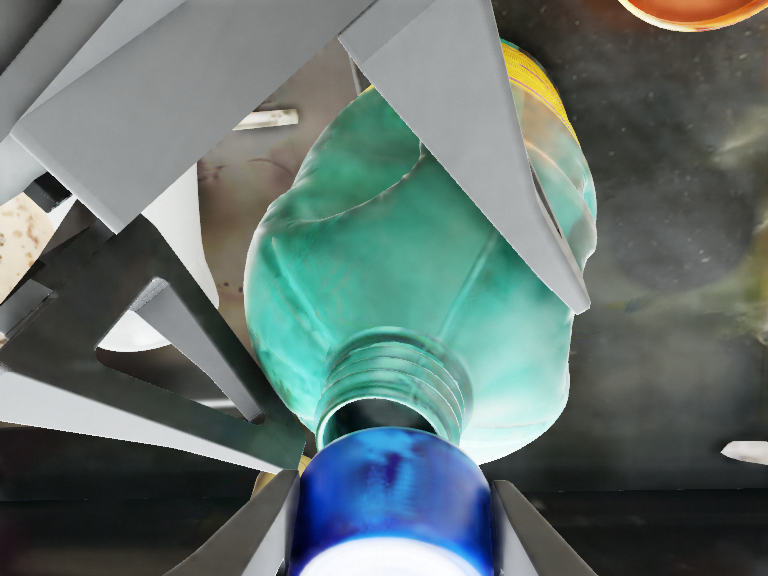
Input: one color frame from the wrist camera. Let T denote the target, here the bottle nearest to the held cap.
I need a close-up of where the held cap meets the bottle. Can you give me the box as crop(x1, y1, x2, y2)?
crop(250, 216, 610, 576)
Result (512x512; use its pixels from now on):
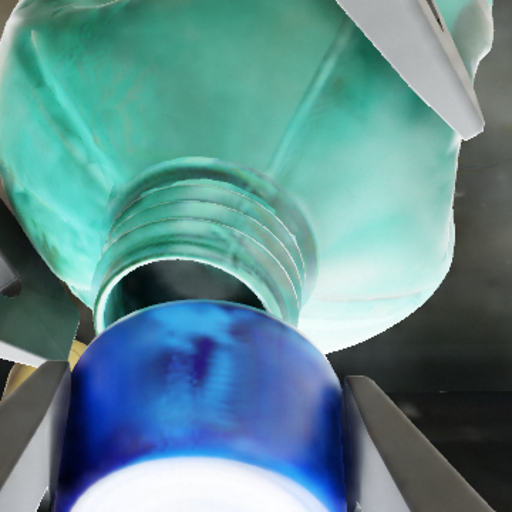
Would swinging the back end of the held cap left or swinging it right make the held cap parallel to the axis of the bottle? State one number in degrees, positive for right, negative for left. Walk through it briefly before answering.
Leading end at (204, 400)
10 mm back along its center line: (201, 466)
If it were straight, that would be at (191, 462)
The difference has a component of 11.8 px right
At about 8.55 px/mm, that's 11.8 / 8.55 = 1.4 mm
Its back end leans asin(1.4 / 10) = 8° that way, so its leading end points left
So: -8
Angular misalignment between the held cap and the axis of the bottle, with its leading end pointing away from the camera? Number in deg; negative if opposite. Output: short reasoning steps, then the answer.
If it were straight, the held cap would be seen about 45° from end-on
It's seen about 48° from end-on
Its back end leans 48 - 45 = 3° away from the camera, so its leading end points toward the camera
So: -3
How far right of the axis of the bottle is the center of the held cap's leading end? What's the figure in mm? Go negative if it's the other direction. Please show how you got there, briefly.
Leading end at (204, 400), bottle at (186, 333)
Gap along the axis ≈ 12.0 mm
Pushed straight on, it lands at (218, 338)
Its miss has a component of 32.0 px right
Scale that way ≈ 7.21 px/mm
Offset = 32.0 / 7.21 = 4.4 mm
So: 4.4
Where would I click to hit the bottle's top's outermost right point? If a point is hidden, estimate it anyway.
(282, 358)
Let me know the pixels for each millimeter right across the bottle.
7.2
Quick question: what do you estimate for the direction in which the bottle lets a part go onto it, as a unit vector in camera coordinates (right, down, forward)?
[0.17, -0.43, 0.89]
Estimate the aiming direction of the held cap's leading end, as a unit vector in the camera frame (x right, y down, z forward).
[0.04, -0.50, 0.87]
